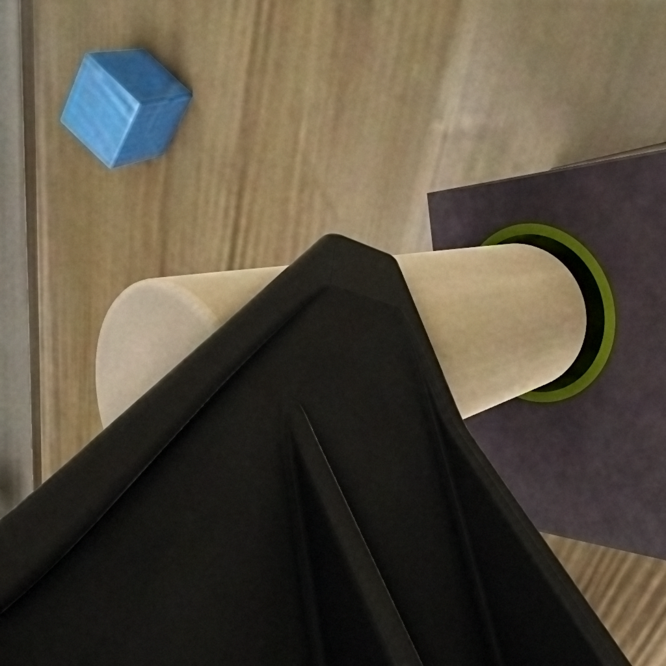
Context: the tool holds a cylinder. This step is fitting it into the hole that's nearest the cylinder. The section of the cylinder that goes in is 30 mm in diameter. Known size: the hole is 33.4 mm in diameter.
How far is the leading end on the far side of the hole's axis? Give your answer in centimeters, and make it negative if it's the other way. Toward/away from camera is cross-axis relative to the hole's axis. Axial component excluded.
0.0

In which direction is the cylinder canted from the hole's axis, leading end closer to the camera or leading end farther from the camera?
Farther

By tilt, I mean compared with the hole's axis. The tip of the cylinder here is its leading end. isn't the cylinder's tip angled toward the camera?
no
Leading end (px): (518, 315)
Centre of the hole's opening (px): (530, 314)
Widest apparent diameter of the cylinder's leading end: 145 px
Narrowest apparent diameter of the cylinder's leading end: 129 px
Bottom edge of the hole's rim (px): (551, 391)
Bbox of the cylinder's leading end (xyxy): [456, 243, 588, 386]
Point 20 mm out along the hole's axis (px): (472, 329)
